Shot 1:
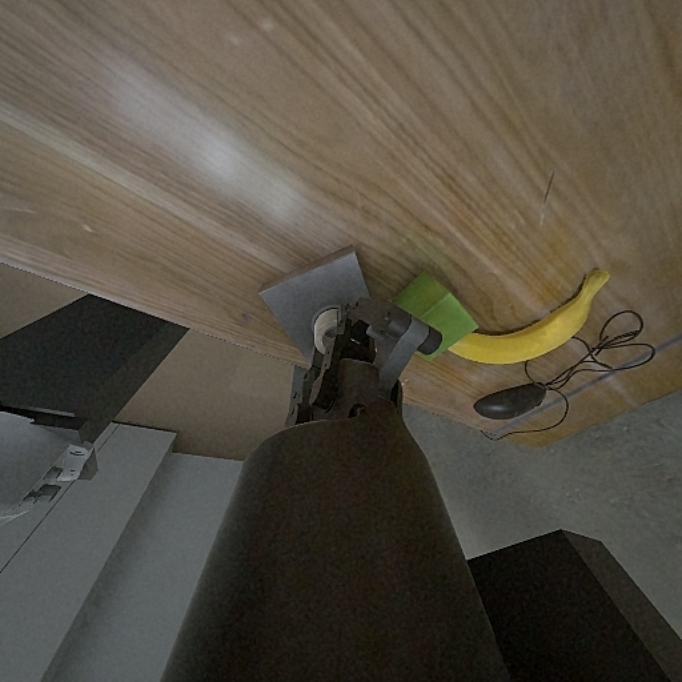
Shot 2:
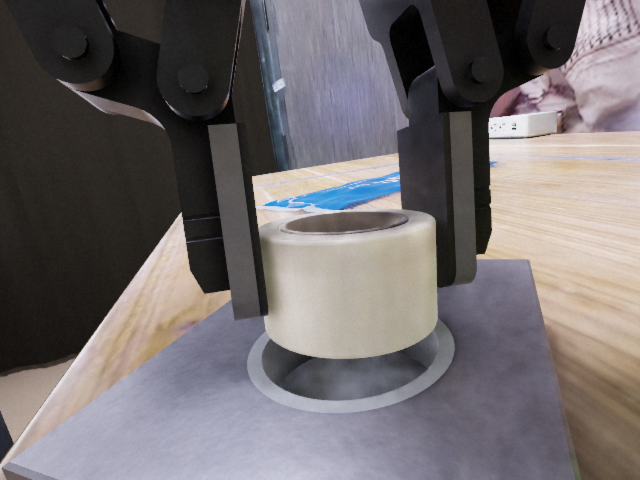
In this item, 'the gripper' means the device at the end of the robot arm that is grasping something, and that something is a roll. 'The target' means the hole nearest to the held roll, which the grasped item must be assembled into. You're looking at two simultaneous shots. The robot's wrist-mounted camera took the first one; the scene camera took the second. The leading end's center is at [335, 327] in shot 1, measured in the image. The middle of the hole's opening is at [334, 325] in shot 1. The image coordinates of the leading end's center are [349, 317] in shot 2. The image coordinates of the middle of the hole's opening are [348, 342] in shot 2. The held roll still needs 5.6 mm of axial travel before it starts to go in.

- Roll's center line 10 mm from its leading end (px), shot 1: [335, 332]
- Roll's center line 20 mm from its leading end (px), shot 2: [344, 234]
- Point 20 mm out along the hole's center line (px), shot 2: [337, 262]
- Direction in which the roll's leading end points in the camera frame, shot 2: [0.08, 0.98, 0.20]
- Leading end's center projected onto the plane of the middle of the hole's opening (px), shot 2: [352, 338]
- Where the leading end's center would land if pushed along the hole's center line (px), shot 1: [334, 323]

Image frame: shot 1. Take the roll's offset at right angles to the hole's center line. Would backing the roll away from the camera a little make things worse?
No

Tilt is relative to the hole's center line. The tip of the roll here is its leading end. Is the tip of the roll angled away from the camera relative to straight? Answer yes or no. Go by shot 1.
yes

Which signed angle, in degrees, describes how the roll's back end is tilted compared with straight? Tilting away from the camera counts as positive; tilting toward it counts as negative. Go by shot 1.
-5°
